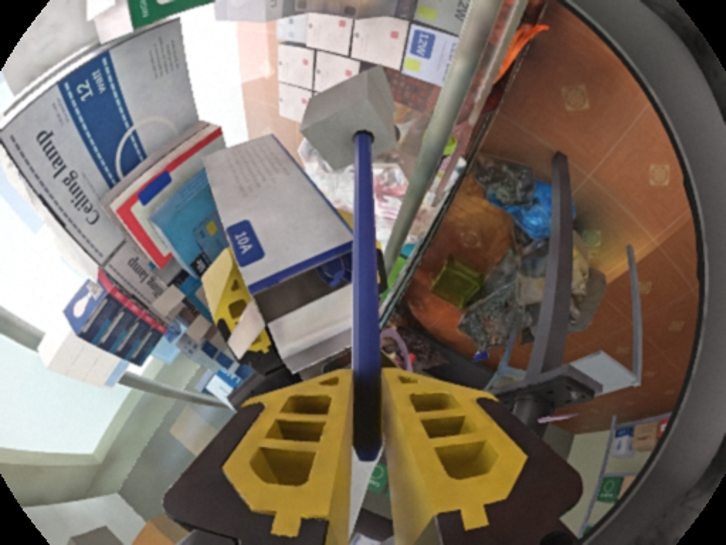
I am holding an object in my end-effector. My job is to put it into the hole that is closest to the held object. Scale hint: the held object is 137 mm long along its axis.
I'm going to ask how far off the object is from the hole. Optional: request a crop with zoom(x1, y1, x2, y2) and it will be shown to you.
zoom(280, 80, 430, 230)
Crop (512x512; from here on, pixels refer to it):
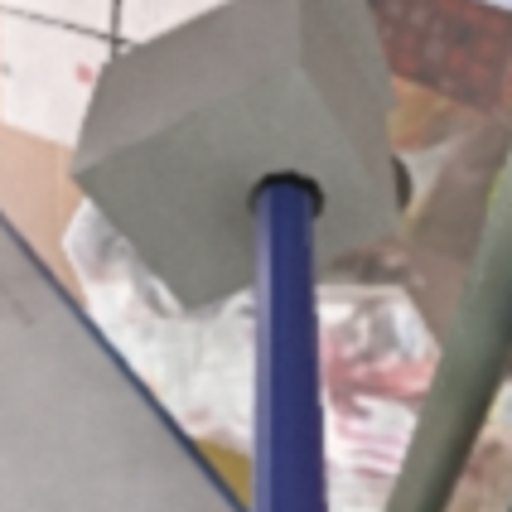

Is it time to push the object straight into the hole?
No. Swing the object's back end 6 degrees to the near side, pivoting on its leading end. Then guide it straight in.
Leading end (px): (284, 203)
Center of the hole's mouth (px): (285, 201)
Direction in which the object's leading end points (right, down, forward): [-0.01, -0.94, 0.35]
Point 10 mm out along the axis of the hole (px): (285, 242)
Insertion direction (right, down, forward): [0.01, -0.89, 0.46]
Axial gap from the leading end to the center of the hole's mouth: 0.8 mm
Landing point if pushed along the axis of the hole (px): (284, 199)
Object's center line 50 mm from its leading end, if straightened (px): (280, 469)
